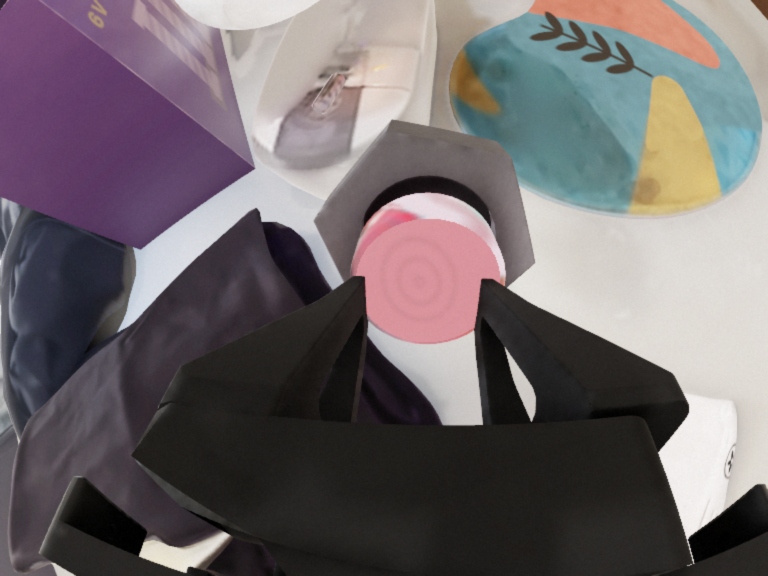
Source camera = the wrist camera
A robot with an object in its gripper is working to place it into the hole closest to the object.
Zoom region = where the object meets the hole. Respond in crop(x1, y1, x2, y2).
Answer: crop(260, 170, 490, 400)
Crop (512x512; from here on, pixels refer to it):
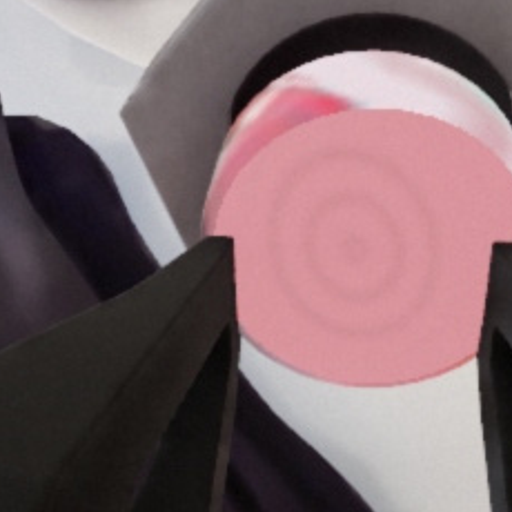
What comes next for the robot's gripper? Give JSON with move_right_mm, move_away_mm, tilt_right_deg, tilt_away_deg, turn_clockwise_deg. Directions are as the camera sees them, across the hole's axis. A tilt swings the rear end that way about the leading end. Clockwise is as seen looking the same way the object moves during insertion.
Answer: {"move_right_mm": 0.6, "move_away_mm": -2.4, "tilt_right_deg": -1, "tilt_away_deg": 0, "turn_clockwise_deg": 0}
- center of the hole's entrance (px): (374, 159)
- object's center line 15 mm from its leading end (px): (374, 247)
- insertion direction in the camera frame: [0.08, -0.54, 0.84]
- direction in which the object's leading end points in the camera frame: [0.07, -0.54, 0.84]
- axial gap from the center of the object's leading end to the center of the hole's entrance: 7.3 mm
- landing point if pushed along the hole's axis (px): (370, 173)
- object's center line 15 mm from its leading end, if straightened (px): (372, 247)
